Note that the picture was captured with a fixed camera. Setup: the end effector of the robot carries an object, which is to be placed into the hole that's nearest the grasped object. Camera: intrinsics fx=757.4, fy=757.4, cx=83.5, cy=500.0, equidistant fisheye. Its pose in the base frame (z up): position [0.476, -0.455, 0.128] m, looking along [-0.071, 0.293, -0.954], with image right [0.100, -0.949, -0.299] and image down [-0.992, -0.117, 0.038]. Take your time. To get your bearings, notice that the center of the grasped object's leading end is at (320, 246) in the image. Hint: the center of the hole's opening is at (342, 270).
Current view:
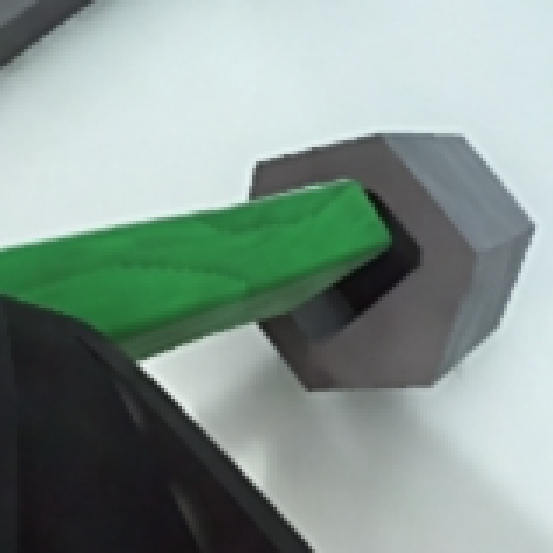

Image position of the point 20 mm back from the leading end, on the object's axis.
(207, 275)
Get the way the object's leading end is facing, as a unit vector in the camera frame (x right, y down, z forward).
[0.70, -0.37, 0.61]
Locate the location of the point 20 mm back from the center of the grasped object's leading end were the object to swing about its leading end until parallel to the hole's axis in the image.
(211, 280)
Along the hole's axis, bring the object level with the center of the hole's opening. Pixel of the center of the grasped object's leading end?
(340, 240)
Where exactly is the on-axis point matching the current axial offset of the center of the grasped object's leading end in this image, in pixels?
(321, 277)
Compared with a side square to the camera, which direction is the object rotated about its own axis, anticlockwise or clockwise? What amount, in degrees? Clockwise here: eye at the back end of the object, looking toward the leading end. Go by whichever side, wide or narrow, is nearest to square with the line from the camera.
18° anticlockwise
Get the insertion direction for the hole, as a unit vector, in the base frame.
[0.42, -0.42, -0.81]
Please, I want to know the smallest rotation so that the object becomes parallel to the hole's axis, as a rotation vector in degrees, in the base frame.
[1, -1, 1]
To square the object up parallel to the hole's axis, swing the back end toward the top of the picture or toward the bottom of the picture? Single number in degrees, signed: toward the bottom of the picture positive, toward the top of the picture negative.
1
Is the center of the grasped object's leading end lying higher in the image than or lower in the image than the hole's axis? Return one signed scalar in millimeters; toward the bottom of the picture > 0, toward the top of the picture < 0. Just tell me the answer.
-3.0
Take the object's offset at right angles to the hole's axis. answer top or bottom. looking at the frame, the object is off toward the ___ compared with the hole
top
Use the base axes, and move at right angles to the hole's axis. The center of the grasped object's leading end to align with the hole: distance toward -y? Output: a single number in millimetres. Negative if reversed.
0.3
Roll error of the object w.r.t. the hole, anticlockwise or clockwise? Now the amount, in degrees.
8° clockwise
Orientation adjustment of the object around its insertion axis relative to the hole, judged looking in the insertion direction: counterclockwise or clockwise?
counterclockwise
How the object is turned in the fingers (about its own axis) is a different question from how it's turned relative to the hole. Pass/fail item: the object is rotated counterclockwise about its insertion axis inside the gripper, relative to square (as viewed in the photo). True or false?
False
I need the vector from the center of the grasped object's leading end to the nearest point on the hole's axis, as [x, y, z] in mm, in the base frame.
[-2.9, -0.3, -1.3]
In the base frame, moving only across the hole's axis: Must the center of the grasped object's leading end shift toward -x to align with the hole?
Yes
